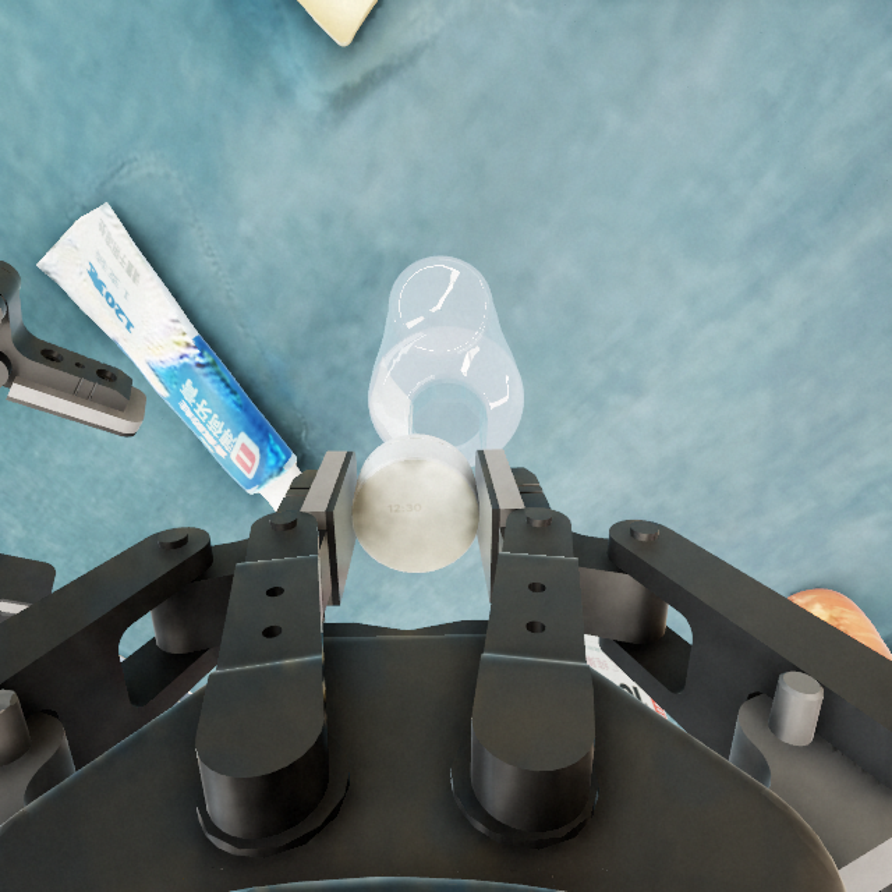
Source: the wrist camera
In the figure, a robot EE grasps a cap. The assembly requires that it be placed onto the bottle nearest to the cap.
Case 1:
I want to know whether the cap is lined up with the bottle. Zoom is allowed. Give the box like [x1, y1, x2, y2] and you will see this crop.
[310, 340, 560, 590]
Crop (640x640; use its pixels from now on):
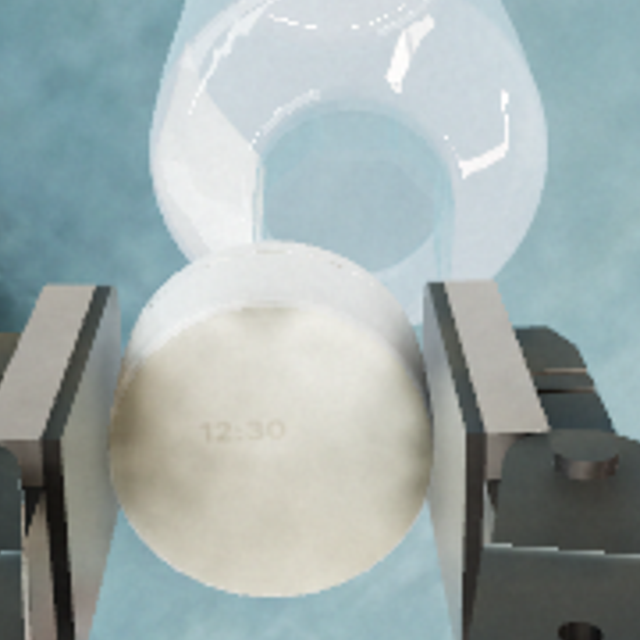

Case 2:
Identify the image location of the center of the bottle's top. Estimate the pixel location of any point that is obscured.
[353, 243]

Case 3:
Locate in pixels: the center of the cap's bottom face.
[274, 382]

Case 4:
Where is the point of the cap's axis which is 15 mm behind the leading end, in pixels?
[271, 447]

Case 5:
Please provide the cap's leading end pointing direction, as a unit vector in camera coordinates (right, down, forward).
[-0.03, -0.35, 0.94]

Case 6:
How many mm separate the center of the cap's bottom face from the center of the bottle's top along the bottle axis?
32 mm

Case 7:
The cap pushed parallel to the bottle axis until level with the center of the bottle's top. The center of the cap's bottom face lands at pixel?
[281, 251]

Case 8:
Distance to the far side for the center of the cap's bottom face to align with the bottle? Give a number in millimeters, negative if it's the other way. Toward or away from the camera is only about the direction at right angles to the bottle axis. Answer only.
-1

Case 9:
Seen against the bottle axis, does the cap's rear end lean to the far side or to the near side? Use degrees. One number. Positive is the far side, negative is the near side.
-5

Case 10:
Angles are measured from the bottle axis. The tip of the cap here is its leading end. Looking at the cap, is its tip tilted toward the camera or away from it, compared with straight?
away

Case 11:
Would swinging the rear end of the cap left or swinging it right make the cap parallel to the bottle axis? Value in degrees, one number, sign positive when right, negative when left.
-1
